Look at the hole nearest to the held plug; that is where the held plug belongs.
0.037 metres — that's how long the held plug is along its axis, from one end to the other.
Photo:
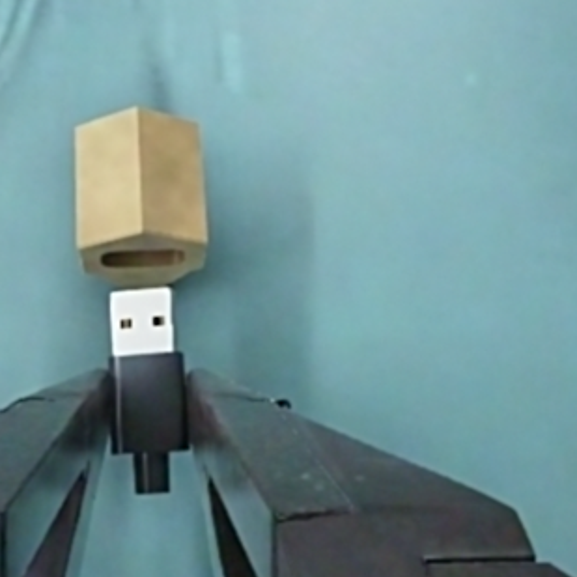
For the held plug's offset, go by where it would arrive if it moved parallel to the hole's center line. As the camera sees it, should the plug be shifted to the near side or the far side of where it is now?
the far side
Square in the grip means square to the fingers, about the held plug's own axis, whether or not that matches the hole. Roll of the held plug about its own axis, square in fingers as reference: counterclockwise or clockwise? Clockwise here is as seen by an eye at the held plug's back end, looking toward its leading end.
counterclockwise
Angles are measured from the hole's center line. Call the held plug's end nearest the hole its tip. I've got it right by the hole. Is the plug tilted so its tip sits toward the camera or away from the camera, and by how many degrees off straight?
Tip toward the camera, 5°
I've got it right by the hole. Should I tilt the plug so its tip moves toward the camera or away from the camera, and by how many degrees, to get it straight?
Tip away from the camera, 5°
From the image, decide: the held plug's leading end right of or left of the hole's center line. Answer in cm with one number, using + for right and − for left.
-0.03
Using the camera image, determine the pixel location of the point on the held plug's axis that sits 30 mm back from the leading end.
x=150, y=454
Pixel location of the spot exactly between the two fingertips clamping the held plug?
x=148, y=392
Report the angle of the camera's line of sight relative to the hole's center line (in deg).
70 degrees
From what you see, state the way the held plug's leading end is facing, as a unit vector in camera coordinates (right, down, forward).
[-0.05, -0.97, 0.24]
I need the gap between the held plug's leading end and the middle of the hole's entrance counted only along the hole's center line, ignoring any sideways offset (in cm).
0.99 cm
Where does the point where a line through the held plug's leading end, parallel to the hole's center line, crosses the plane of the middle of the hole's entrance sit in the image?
x=140, y=244
